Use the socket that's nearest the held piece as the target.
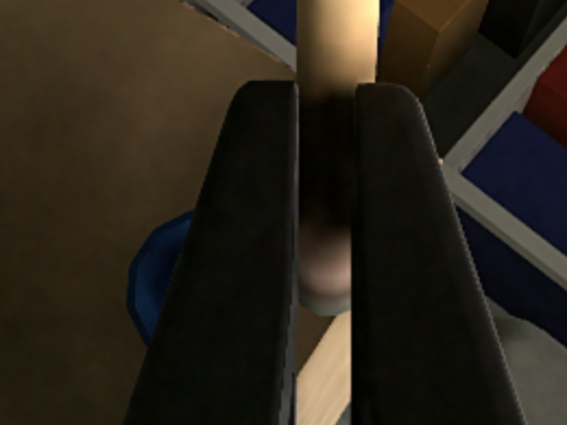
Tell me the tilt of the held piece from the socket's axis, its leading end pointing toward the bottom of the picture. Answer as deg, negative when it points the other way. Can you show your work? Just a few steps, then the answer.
Leading end at (329, 286)
20 mm back along its center line: (335, 81)
If it were straight, that would be at (324, 208)
The difference has a component of 135.1 px toward the top of the picture
At about 16.64 px/mm, that's 135.1 / 16.64 = 8.1 mm
Its back end leans asin(8.1 / 20) = 24° that way, so its leading end points toward the bottom of the picture
Final answer: +24
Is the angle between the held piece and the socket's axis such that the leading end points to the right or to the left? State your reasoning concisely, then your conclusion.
Leading end at (329, 286)
20 mm back along its center line: (335, 81)
If it were straight, that would be at (324, 208)
The difference has a component of 9.1 px to the right
At about 17.32 px/mm, that's 9.1 / 17.32 = 0.5 mm
Its back end leans asin(0.5 / 20) = 1° that way, so its leading end points to the left
Final answer: left
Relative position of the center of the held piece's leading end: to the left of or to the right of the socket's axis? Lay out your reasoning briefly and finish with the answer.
Leading end at (329, 286), socket at (207, 288)
Gap along the axis ≈ 3.9 mm
Pushed straight in, it lands at (329, 299)
Its miss has a component of 122.3 px to the right
Scale that way ≈ 14.65 px/mm
Offset = 122.3 / 14.65 = 8.3 mm
Final answer: right
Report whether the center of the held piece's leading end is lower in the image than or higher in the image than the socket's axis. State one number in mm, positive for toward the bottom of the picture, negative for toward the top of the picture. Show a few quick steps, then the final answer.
Leading end at (329, 286), socket at (207, 288)
Gap along the axis ≈ 3.9 mm
Pushed straight in, it lands at (329, 299)
Its miss has a component of 10.7 px toward the bottom of the picture
Scale that way ≈ 14.53 px/mm
Offset = 10.7 / 14.53 = 0.7 mm
Final answer: +0.7
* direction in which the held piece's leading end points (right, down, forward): [-0.03, 0.72, 0.69]
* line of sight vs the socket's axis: 13°
